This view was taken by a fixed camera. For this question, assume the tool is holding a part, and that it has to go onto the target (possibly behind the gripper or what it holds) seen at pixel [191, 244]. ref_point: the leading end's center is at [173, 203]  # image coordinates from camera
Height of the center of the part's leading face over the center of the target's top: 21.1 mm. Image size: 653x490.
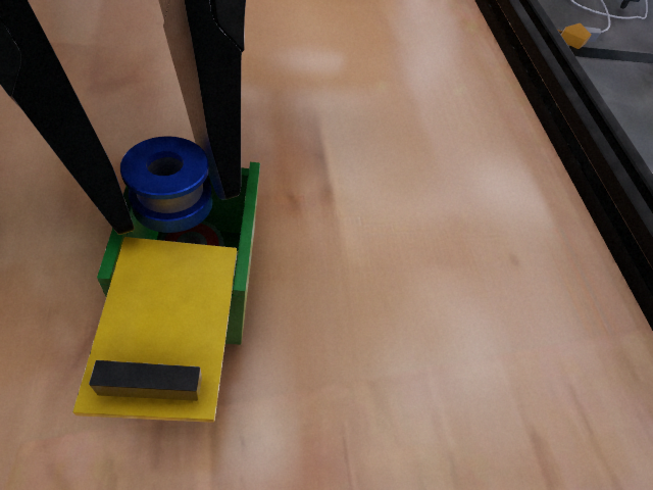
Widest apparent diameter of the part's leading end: 81 px
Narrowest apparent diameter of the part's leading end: 57 px
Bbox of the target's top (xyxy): [157, 218, 224, 271]
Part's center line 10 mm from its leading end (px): [167, 175]
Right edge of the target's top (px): [224, 240]
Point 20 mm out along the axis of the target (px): [187, 202]
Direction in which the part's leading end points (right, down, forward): [-0.12, 0.60, 0.79]
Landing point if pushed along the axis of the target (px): [179, 247]
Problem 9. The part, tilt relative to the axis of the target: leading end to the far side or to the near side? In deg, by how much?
Near side, 5°
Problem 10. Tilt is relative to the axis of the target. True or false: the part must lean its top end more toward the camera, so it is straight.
True
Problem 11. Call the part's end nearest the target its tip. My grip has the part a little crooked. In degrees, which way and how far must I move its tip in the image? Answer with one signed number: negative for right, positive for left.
2°
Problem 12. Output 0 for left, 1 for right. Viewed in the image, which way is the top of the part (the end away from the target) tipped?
0
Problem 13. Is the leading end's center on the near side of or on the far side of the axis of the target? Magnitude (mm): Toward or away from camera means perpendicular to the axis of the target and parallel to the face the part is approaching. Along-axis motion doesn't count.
Near side, 0.6 mm
